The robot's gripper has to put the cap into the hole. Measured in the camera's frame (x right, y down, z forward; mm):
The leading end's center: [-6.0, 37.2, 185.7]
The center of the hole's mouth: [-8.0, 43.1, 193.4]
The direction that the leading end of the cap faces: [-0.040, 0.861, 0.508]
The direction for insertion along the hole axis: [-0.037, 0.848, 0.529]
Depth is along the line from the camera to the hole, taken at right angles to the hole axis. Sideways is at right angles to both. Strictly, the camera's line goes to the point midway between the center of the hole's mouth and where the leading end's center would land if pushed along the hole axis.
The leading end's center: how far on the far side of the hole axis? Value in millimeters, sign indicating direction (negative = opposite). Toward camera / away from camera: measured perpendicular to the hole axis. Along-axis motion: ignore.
-3
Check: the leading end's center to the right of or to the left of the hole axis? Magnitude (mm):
2 mm right
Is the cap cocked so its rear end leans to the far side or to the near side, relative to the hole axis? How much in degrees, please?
1° to the far side
